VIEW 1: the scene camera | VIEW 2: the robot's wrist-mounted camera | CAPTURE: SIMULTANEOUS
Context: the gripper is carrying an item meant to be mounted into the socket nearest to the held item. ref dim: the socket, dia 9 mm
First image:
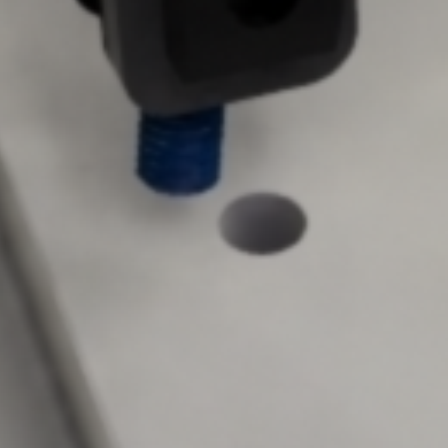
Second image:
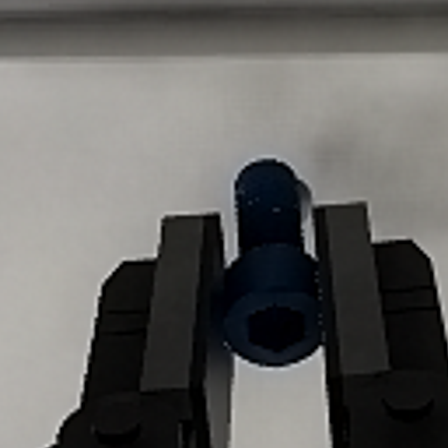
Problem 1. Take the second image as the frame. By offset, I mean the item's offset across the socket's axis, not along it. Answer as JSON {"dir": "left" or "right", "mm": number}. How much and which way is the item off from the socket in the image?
{"dir": "left", "mm": 2.6}
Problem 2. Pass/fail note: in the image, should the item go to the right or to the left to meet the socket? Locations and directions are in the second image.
To the right
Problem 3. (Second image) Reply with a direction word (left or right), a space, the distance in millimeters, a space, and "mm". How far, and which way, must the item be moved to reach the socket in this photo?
right 2.6 mm
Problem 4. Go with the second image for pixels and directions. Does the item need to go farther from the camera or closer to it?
Farther from the camera, by 8.4 mm.
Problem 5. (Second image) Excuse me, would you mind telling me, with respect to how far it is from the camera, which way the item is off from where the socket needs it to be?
Too near the camera
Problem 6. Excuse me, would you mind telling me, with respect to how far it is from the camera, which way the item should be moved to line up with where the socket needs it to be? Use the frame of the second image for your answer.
Farther from the camera
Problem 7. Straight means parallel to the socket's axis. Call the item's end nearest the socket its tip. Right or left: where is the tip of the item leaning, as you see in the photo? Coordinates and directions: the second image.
left
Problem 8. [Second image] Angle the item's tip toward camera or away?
away
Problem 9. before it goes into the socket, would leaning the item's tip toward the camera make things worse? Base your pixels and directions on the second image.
yes
